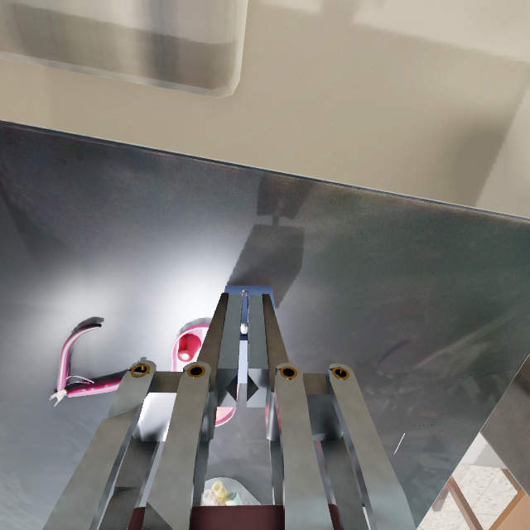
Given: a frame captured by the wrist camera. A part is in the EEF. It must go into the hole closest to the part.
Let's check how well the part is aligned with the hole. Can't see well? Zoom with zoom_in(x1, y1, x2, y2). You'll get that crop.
zoom_in(190, 270, 290, 370)
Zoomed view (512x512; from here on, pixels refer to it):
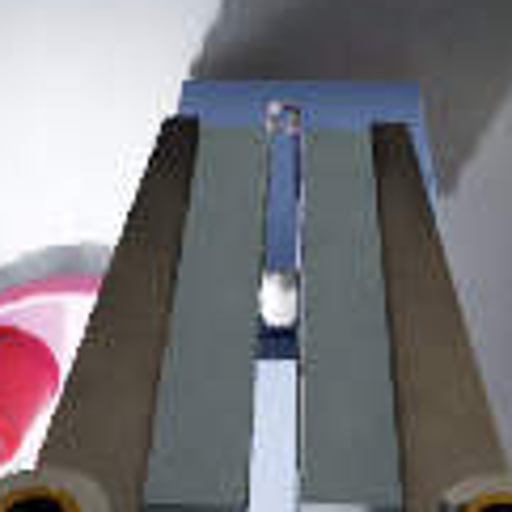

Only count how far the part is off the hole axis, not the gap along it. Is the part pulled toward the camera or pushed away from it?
pulled

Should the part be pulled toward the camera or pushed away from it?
pushed
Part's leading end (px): (279, 325)
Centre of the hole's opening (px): (282, 334)
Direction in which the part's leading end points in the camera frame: [-0.04, 0.94, 0.35]
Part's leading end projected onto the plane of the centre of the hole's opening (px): (279, 342)
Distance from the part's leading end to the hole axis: 1.6 mm
